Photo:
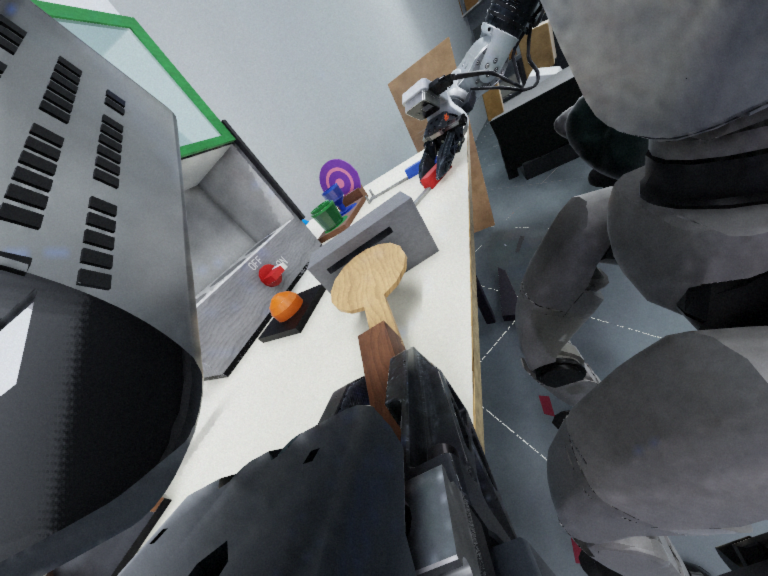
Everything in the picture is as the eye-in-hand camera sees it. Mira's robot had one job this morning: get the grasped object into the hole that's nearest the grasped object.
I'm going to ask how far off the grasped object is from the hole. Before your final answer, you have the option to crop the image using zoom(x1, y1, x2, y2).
zoom(280, 190, 460, 370)
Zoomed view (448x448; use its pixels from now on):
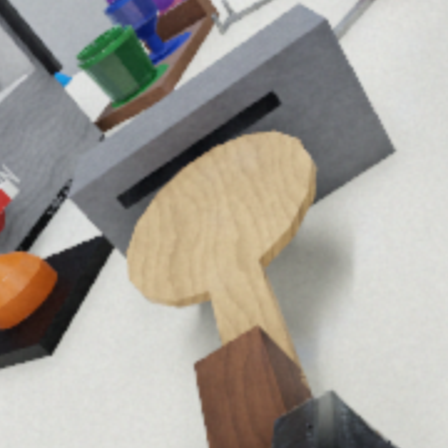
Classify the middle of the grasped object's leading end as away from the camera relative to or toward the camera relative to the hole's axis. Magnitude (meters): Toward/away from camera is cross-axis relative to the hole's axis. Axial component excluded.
Away, 0.002 m
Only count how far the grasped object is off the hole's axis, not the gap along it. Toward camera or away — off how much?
2 mm away from the camera.
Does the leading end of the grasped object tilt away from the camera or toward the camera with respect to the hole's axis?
Toward
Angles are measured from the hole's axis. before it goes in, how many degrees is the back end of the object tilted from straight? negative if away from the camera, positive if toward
-7°
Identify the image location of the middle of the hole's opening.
[197, 151]
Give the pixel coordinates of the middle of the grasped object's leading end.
[200, 162]
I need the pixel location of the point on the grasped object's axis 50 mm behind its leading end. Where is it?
[225, 242]
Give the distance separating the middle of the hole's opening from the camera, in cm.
21.3 cm
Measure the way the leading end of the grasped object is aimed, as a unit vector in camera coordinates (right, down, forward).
[-0.22, -0.58, 0.78]
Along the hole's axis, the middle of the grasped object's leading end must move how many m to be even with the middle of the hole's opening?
Unclear from this far: roughly 0.000 to 0.015 m. A closer look would help.
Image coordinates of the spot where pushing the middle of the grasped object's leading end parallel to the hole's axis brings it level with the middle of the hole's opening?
[199, 157]
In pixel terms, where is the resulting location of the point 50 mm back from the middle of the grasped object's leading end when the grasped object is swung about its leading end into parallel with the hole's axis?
[215, 225]
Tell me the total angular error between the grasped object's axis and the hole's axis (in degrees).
8 degrees
